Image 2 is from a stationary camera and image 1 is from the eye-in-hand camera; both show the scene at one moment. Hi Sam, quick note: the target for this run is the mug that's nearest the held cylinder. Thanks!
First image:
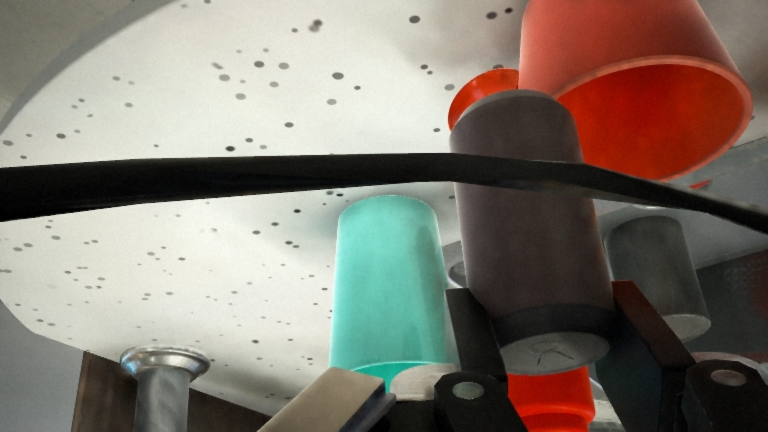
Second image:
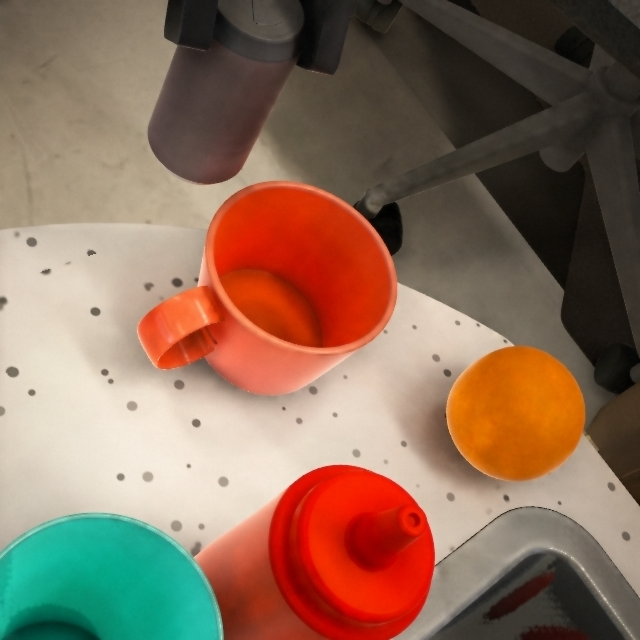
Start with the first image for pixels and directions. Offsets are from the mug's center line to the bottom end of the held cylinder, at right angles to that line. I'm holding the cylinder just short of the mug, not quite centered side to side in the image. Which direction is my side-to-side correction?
Rightward.

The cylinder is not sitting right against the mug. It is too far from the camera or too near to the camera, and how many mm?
Too near to the camera, by 33.0 mm.

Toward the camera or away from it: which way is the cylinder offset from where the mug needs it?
Toward

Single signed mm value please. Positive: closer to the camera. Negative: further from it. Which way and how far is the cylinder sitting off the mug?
33.0
